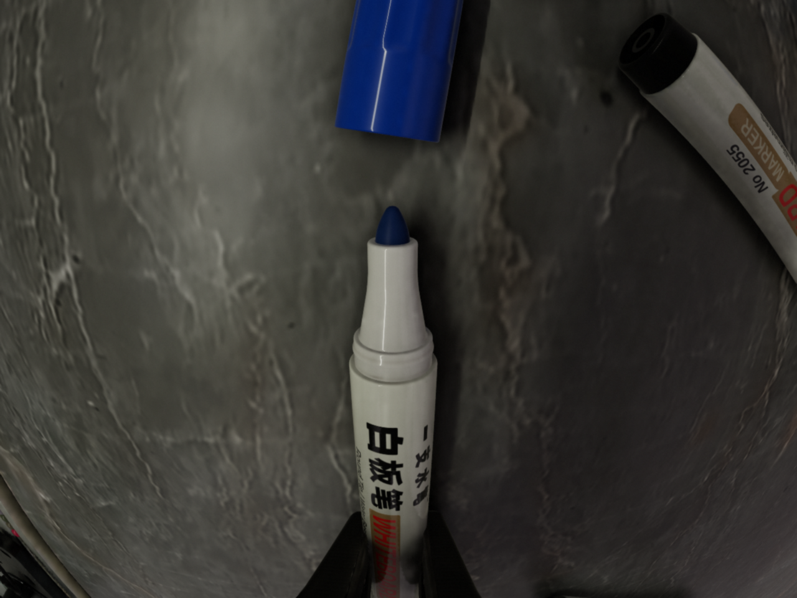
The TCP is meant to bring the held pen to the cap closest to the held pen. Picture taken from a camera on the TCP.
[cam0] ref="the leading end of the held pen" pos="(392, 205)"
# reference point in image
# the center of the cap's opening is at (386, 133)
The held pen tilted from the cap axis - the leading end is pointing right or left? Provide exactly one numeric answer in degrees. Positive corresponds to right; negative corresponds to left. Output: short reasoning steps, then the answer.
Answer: Leading end at (392, 205)
50 mm back along its center line: (394, 475)
If it were straight, that would be at (352, 469)
The difference has a component of 41.4 px right
At about 5.22 px/mm, that's 41.4 / 5.22 = 7.9 mm
Its rear end leans asin(7.9 / 50) = 9° that way, so its leading end points left
Answer: -9
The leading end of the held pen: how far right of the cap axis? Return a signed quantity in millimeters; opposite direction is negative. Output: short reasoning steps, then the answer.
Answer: Leading end at (392, 205), cap at (386, 133)
Gap along the axis ≈ 9.3 mm
Pushed straight in, it lands at (403, 136)
Its miss has a component of 17.1 px right
Scale that way ≈ 7.64 px/mm
Offset = 17.1 / 7.64 = 2.2 mm
Answer: +2.2
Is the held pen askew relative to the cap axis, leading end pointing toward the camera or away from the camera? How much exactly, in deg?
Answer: 1 deg away
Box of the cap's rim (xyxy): [341, 127, 431, 141]
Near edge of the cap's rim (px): (385, 134)
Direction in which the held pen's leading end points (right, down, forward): [0.00, -0.92, -0.39]
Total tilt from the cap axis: 9 deg
